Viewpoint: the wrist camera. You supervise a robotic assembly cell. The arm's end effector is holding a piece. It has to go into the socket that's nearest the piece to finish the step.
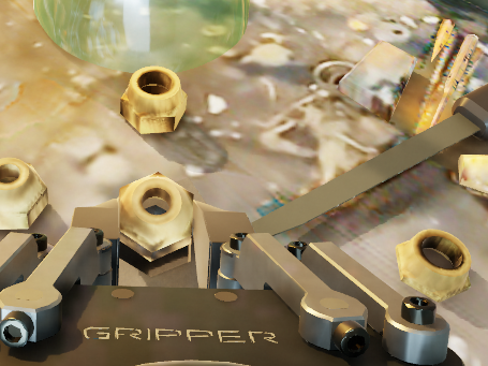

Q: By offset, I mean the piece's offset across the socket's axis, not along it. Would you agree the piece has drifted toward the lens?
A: No

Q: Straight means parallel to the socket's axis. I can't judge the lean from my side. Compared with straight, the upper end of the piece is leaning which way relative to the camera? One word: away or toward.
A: toward
